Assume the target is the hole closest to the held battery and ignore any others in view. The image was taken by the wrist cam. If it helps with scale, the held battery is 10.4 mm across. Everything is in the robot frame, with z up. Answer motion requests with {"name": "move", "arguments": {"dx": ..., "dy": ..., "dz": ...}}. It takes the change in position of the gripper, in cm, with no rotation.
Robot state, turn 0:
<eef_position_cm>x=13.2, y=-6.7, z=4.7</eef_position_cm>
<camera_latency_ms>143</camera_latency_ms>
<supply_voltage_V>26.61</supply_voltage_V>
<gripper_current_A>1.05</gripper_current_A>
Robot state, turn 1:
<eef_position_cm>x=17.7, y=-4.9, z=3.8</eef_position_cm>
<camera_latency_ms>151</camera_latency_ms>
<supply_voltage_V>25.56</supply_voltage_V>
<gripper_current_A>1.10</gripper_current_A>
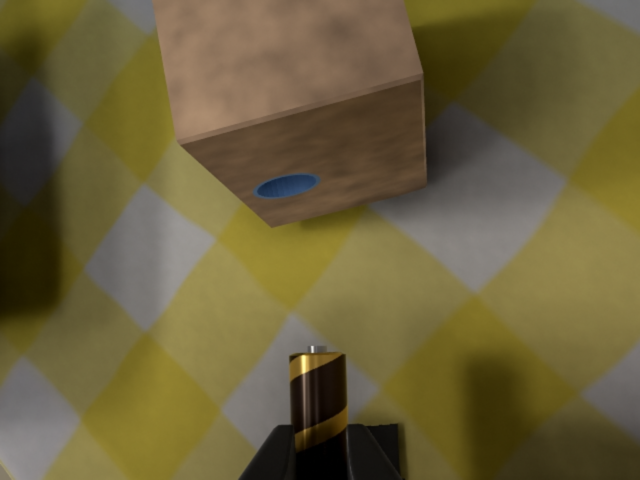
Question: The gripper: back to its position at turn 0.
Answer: {"name": "move", "arguments": {"dx": -4.5, "dy": -1.8, "dz": 0.9}}
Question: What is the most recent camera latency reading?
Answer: 151 ms
